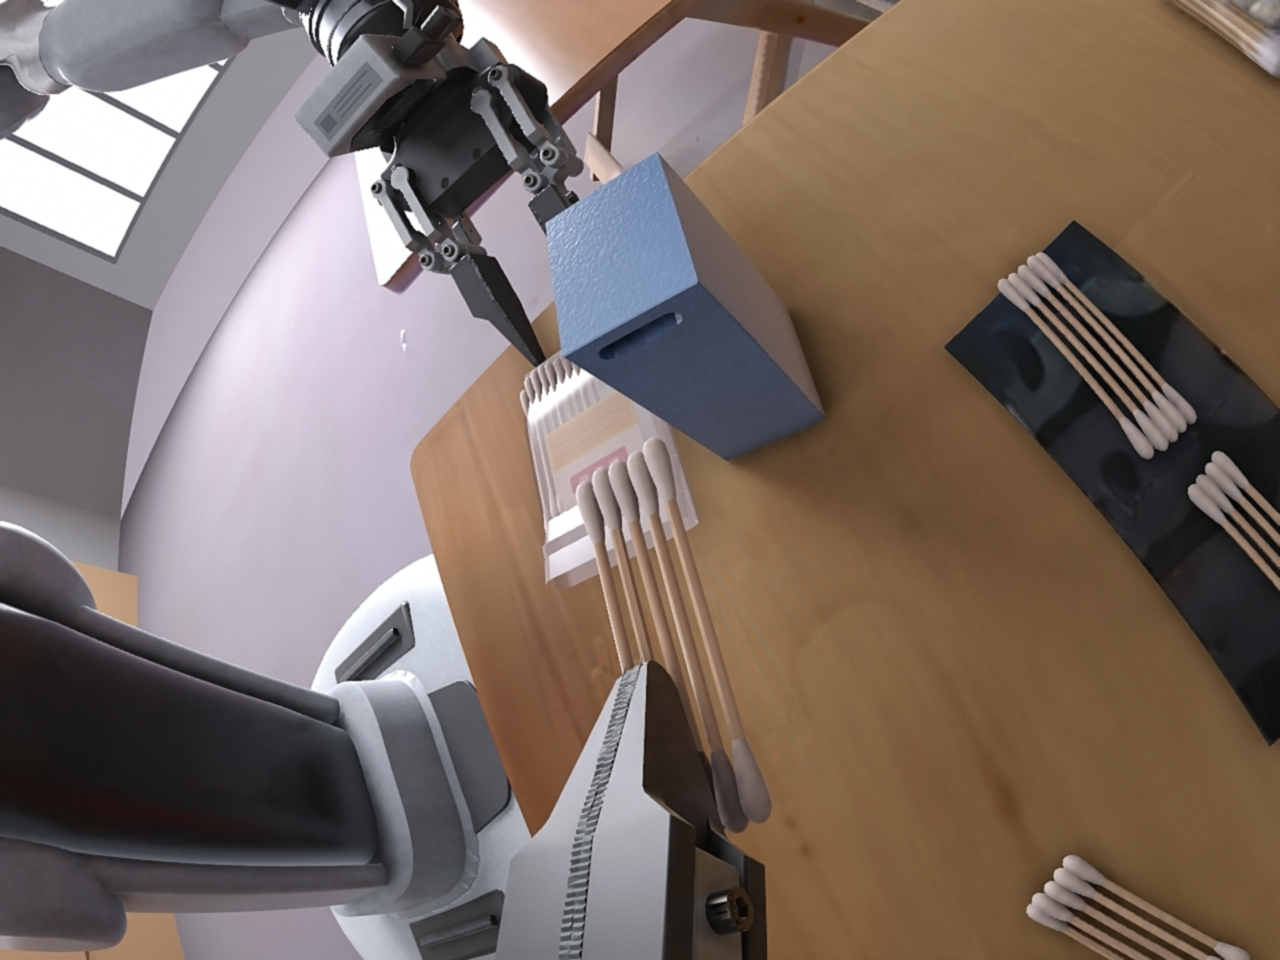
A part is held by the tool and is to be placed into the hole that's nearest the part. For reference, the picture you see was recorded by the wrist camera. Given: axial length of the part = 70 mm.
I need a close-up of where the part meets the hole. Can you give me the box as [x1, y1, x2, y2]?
[290, 120, 1060, 890]
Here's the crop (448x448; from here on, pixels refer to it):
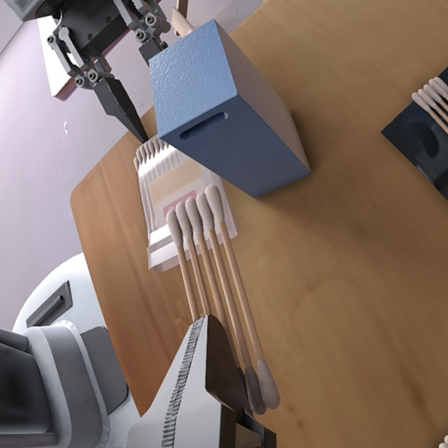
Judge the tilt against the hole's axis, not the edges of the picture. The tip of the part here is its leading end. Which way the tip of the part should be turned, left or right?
It should be turned to the right.
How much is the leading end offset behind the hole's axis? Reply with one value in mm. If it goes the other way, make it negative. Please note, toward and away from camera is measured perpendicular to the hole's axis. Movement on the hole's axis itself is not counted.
-6.8
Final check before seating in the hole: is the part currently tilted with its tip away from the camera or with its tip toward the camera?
It is tilted with its tip 5° away from the camera.
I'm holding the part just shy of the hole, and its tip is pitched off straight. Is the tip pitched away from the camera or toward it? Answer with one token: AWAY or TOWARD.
AWAY
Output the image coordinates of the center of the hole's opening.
[203, 126]
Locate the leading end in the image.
[191, 197]
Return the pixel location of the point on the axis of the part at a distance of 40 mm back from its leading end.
[222, 315]
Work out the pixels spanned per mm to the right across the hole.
2.6
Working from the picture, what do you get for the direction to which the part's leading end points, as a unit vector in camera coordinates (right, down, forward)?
[-0.23, -0.84, 0.48]
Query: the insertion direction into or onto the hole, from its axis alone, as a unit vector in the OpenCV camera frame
[-0.17, -0.90, 0.41]
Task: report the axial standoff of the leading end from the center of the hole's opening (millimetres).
32.0 mm
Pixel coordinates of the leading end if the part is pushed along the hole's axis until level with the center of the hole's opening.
[178, 120]
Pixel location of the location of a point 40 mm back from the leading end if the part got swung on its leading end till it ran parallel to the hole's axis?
[213, 319]
